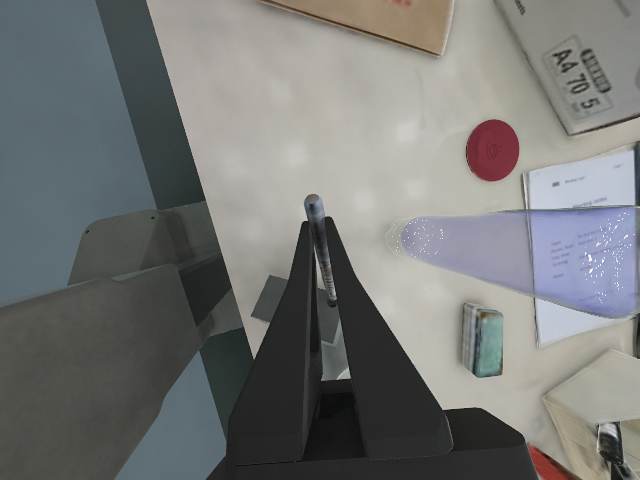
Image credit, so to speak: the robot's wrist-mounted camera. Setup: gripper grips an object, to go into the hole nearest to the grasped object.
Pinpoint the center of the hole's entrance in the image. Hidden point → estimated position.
(332, 302)

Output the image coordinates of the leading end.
(333, 296)

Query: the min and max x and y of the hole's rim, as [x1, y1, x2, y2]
[326, 296, 337, 307]

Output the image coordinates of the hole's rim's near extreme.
(333, 307)

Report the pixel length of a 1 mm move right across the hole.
1.0

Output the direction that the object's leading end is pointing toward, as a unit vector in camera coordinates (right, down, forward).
[0.12, 0.56, 0.82]

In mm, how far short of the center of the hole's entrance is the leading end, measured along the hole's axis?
Unclear from this far: about 5 to 27 mm. A closer look would help.

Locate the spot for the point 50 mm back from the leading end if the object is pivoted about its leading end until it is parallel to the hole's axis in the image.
(327, 277)

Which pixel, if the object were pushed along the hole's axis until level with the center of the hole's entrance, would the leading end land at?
(333, 299)

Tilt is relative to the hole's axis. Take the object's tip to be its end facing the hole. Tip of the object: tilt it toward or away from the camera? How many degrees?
Away, 2°

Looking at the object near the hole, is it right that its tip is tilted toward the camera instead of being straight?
Yes

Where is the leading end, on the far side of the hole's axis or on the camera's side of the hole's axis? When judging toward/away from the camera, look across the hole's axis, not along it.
far side

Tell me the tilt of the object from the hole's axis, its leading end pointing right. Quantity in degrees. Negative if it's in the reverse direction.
-1

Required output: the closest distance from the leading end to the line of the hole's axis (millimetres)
2.7 mm
